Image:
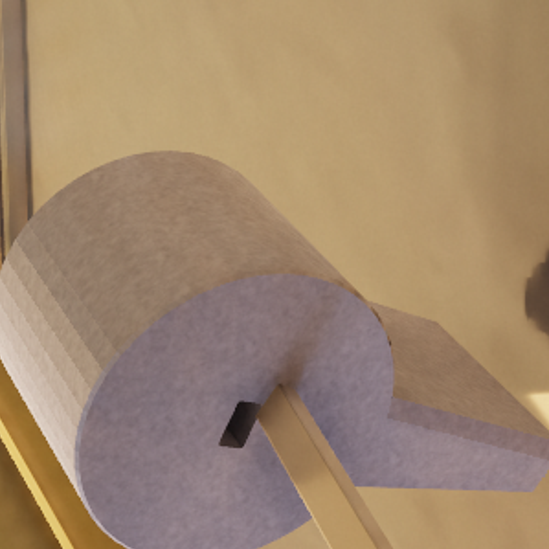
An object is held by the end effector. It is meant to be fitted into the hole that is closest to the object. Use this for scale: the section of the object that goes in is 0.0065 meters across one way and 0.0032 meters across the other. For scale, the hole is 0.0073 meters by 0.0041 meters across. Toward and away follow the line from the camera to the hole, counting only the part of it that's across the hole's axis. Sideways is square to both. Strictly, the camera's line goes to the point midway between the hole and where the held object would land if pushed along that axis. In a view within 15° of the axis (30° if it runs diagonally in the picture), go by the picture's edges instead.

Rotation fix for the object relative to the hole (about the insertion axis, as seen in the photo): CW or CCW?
CCW

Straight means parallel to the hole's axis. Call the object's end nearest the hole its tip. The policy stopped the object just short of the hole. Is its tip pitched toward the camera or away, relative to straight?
Its tip is pitched away from the camera.

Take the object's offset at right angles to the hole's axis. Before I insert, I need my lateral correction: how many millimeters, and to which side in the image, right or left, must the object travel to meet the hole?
5 mm, left

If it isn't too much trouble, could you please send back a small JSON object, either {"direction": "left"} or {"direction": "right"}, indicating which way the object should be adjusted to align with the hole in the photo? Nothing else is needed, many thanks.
{"direction": "left"}

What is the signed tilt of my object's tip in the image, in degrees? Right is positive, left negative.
4°
